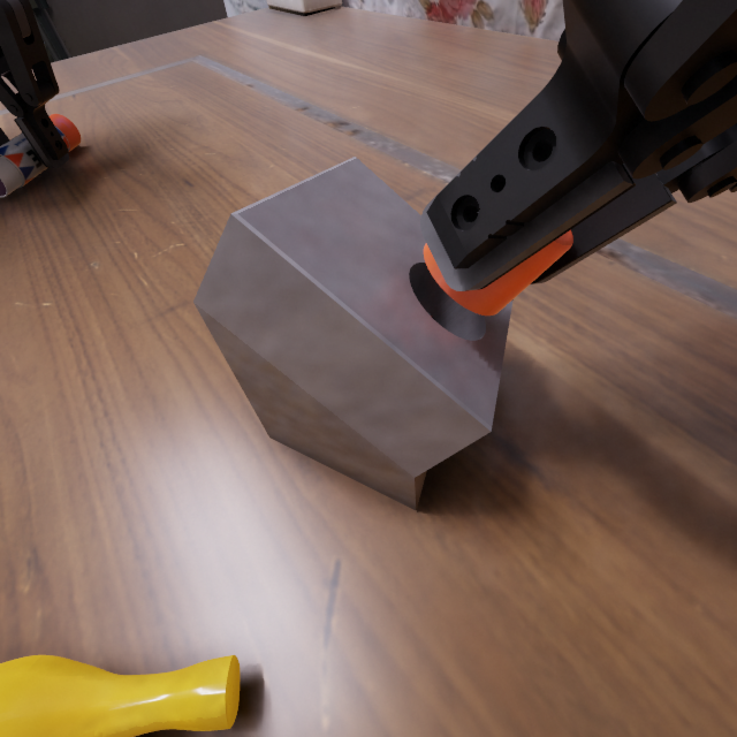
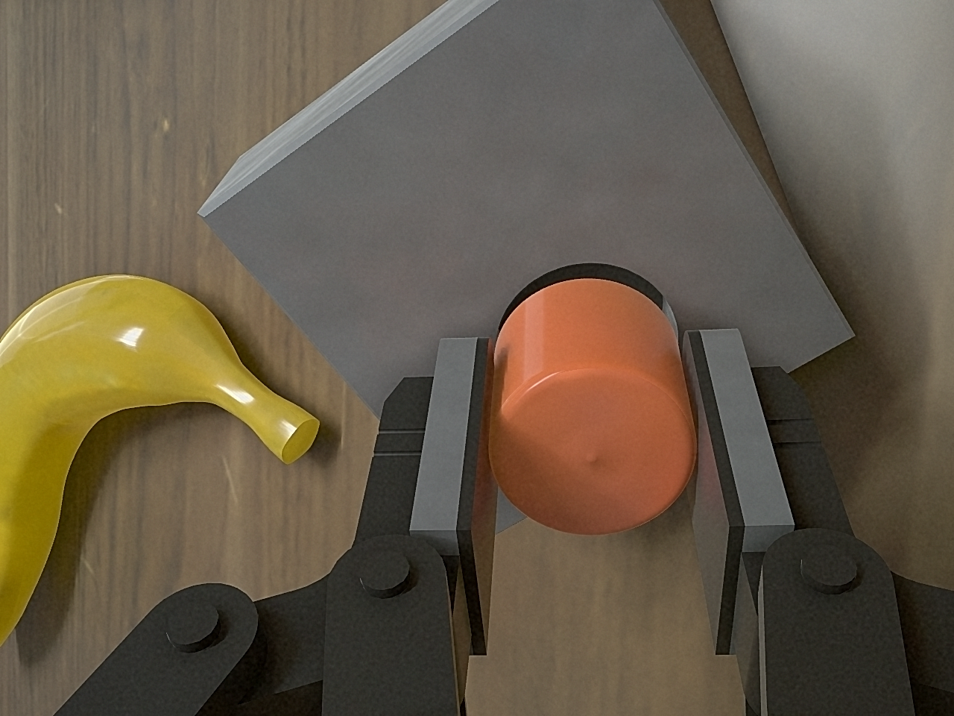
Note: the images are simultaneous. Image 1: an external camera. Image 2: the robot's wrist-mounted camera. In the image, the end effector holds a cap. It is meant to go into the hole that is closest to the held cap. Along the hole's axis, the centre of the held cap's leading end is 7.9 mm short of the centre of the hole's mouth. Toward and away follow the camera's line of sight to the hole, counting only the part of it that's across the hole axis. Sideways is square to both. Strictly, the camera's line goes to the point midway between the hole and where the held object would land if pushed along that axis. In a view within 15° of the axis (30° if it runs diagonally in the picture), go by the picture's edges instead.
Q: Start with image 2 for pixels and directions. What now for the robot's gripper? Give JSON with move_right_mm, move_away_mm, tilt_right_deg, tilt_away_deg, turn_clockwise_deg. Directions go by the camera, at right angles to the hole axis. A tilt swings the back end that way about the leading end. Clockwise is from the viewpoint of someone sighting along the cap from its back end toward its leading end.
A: {"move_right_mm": 0.5, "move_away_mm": 1.8, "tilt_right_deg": 3, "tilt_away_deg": 0, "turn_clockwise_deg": 0}
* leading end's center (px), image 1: (463, 276)
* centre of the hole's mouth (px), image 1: (449, 300)
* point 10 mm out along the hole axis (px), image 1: (473, 275)
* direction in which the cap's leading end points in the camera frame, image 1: [-0.51, 0.53, 0.68]
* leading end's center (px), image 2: (585, 362)
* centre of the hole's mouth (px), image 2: (586, 347)
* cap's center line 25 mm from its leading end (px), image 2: (592, 458)
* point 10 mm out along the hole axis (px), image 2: (592, 379)
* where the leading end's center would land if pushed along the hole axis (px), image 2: (581, 337)
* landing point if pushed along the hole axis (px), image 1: (444, 295)

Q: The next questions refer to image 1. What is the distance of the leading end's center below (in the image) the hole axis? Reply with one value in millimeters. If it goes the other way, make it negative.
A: -2

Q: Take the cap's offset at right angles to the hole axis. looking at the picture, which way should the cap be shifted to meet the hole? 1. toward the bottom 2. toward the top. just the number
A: 1
